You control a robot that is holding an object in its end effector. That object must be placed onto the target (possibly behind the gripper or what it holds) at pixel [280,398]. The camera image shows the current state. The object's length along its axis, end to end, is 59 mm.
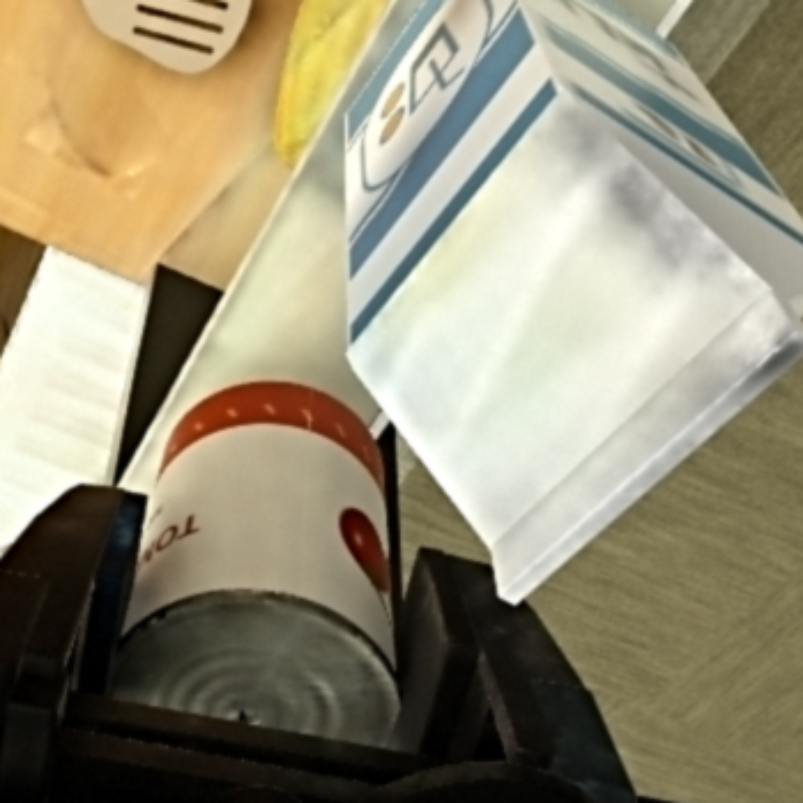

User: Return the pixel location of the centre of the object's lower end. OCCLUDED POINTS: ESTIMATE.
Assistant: (271, 476)

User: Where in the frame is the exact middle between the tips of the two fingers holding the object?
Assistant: (268, 585)

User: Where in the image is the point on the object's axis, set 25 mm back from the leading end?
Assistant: (265, 562)

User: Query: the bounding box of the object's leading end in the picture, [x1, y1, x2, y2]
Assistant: [161, 380, 382, 562]

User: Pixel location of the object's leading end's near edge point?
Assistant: (280, 380)

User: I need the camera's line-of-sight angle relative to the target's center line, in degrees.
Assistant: 38 deg

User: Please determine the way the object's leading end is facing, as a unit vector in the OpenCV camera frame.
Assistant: [0.06, -0.49, 0.87]

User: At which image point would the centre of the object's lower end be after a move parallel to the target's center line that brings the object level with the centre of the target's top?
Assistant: (278, 398)

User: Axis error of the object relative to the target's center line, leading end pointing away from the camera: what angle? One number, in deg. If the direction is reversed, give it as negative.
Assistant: 7

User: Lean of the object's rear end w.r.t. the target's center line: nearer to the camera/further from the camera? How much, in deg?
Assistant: Nearer, 7 deg

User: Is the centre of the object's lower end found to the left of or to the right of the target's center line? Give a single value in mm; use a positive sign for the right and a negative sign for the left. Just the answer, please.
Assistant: 0

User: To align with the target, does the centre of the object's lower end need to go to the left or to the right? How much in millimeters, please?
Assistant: 0 mm

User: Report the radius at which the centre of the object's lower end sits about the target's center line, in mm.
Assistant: 0 mm

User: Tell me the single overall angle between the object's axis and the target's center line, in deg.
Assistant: 7 deg
